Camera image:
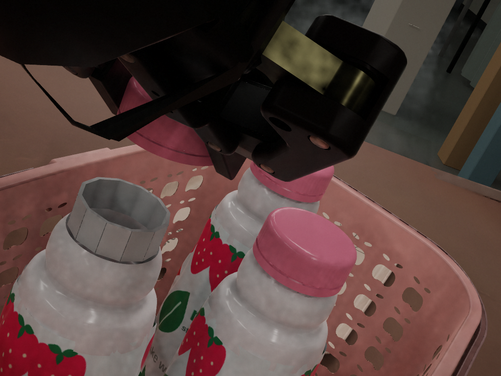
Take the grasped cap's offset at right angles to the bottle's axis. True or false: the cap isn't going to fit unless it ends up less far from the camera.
True

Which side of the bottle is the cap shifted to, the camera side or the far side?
The far side, 5.6 mm.

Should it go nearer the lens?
Yes

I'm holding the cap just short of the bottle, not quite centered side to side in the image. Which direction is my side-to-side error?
Rightward.

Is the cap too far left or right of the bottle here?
right
